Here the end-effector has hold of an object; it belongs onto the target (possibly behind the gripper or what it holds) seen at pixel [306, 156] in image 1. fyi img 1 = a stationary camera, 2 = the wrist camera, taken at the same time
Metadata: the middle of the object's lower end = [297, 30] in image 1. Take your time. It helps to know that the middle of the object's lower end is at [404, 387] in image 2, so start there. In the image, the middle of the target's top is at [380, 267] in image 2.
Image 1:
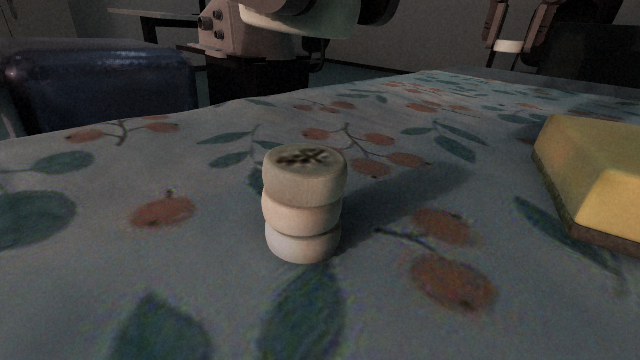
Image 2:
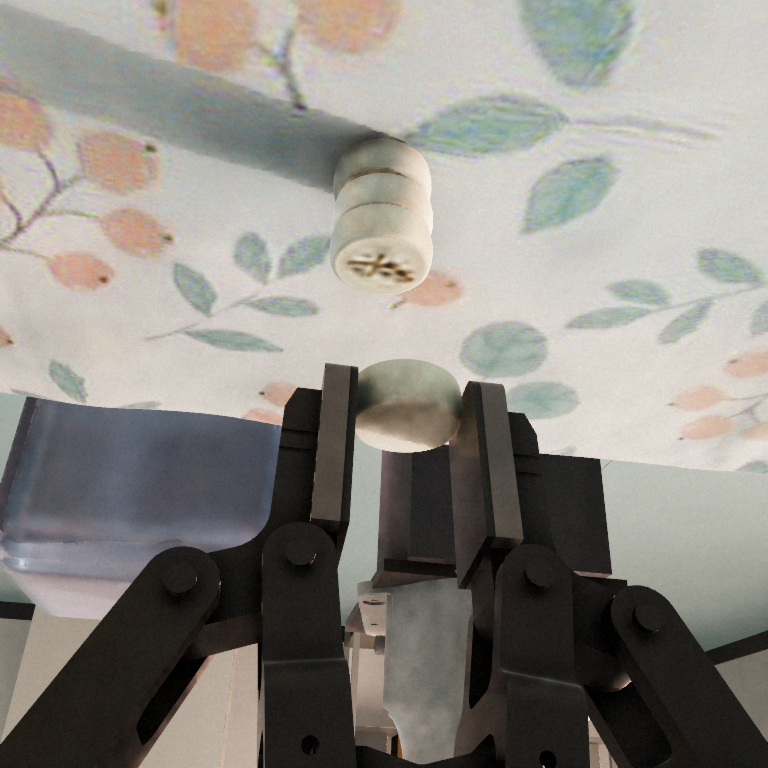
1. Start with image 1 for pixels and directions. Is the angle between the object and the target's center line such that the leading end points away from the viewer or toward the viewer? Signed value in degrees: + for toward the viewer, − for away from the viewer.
-2.8
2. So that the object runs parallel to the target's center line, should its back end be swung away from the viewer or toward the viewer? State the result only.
Away
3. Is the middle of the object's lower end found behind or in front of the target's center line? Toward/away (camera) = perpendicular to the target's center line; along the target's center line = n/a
In front
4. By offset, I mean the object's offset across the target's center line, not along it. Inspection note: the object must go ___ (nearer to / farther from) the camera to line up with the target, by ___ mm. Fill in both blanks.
Farther from, 5.7 mm
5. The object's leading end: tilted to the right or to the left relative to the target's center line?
Left
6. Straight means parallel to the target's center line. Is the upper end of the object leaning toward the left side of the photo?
No
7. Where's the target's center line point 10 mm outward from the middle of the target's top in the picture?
[308, 123]
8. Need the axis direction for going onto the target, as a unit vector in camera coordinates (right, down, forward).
[-0.08, 0.88, 0.47]
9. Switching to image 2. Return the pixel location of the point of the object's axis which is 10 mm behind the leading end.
[404, 427]
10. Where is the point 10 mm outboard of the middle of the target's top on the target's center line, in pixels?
[378, 302]
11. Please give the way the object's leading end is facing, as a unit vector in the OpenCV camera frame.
[0.03, -0.83, 0.55]
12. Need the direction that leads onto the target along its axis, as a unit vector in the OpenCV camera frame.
[0.04, -0.87, 0.49]
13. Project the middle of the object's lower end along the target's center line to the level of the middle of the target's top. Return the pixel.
[408, 269]
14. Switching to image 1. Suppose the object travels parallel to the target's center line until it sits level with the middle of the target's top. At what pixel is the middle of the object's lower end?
[292, 164]
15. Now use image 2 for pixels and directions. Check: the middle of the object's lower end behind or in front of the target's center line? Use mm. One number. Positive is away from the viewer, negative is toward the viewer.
+0.2
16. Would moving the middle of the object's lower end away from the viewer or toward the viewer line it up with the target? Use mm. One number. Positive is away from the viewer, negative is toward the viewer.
-0.2
